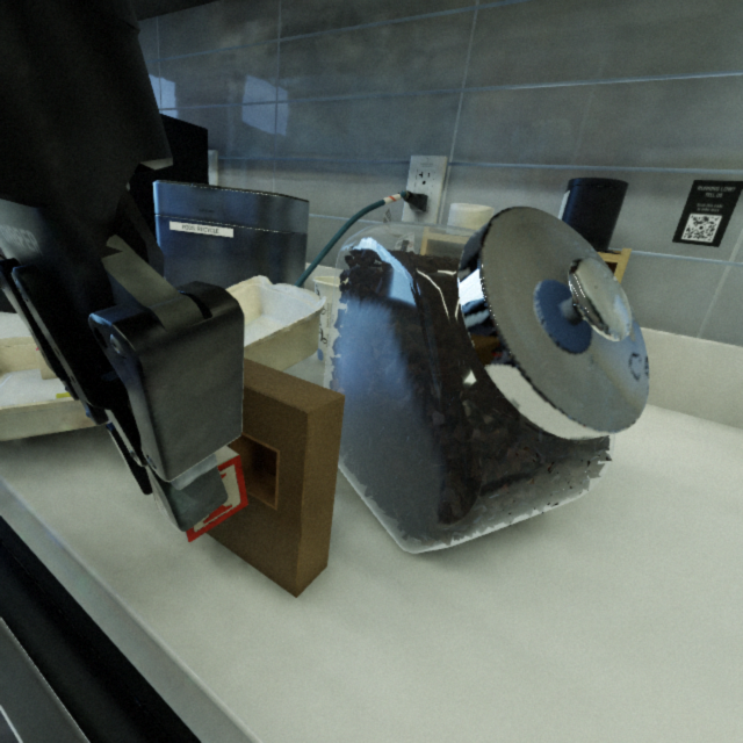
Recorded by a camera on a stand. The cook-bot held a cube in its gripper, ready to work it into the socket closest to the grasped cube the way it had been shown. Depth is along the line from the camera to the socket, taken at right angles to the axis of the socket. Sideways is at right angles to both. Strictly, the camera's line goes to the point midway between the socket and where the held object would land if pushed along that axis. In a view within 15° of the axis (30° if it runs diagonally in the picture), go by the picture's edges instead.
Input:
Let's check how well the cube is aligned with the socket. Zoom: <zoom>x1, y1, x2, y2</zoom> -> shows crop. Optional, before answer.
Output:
<zoom>180, 380, 340, 540</zoom>
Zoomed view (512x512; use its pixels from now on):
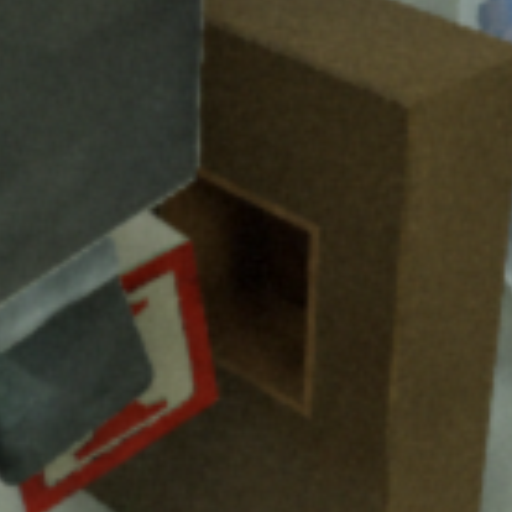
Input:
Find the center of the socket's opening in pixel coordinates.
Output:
(234, 281)
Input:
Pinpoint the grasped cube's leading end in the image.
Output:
(149, 279)
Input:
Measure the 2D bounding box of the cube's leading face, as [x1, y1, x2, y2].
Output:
[81, 162, 219, 399]
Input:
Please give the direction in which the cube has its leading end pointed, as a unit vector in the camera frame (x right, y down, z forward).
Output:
[0.64, -0.32, 0.70]
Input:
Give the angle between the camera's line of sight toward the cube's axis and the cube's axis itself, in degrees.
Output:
70
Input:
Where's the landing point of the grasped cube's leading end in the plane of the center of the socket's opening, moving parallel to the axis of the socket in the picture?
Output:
(204, 251)
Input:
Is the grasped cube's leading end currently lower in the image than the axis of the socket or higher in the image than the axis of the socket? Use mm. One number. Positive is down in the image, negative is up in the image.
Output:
-6.4
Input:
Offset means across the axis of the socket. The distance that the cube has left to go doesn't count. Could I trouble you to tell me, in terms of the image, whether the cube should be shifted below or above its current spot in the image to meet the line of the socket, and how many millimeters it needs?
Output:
Below, 6.4 mm
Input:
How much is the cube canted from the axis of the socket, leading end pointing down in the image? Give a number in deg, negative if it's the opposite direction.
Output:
-1
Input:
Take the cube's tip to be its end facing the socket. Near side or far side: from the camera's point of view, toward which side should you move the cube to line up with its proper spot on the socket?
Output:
Near side
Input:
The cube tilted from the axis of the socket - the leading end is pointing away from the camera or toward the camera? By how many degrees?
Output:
11° toward
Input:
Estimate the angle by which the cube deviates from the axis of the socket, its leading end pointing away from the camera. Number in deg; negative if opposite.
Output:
-11
